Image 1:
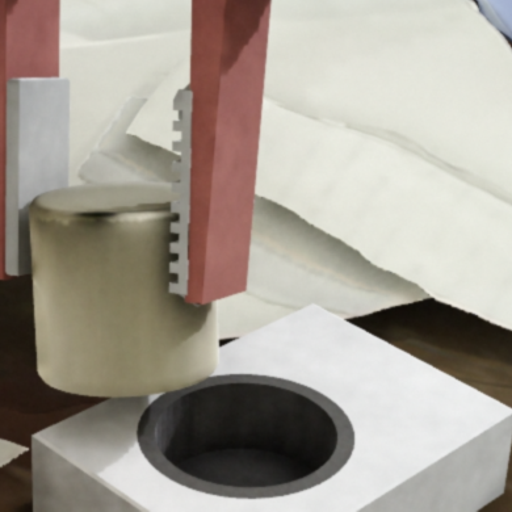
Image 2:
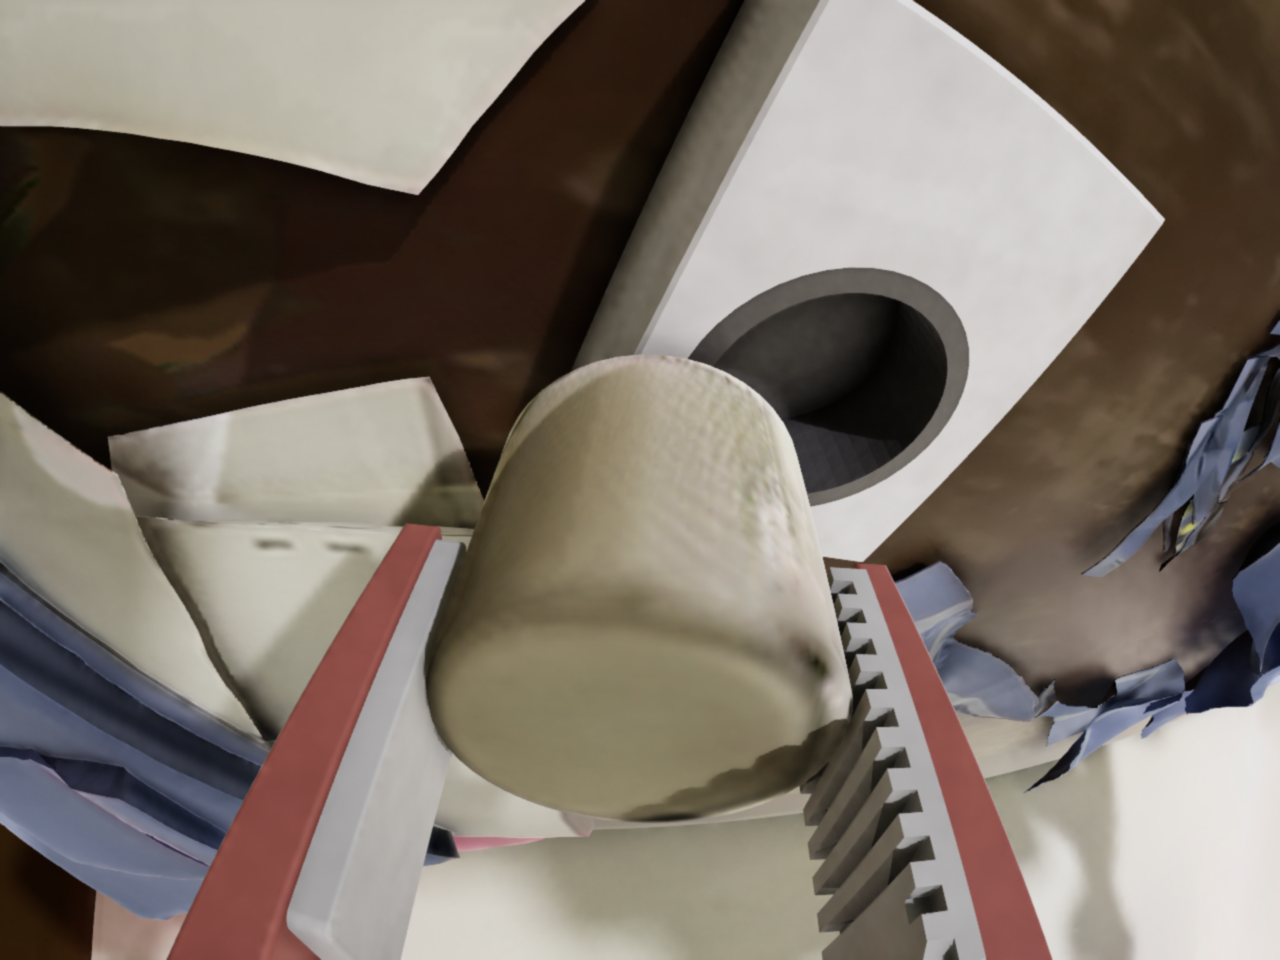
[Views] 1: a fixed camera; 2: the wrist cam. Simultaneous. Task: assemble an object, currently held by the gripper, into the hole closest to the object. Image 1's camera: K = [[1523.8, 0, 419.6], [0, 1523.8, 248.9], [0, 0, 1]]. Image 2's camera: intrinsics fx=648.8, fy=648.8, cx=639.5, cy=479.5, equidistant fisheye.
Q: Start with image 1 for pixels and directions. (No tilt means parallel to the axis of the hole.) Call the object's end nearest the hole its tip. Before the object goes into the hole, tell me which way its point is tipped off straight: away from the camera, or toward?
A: Toward
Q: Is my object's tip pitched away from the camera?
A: No.
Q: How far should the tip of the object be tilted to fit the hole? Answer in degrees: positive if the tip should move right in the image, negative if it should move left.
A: -3.5°
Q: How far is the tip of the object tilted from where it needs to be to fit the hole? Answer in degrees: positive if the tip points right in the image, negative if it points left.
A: +3.5°
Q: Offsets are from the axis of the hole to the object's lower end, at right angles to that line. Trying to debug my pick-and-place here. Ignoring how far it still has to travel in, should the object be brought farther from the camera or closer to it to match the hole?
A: Closer
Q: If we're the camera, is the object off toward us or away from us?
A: away from us
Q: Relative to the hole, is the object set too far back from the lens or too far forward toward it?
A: Too far back from the lens, 9 mm.
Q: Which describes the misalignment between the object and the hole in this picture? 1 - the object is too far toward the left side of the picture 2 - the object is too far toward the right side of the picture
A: 1
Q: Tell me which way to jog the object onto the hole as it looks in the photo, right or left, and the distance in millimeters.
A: Right, 25 millimeters
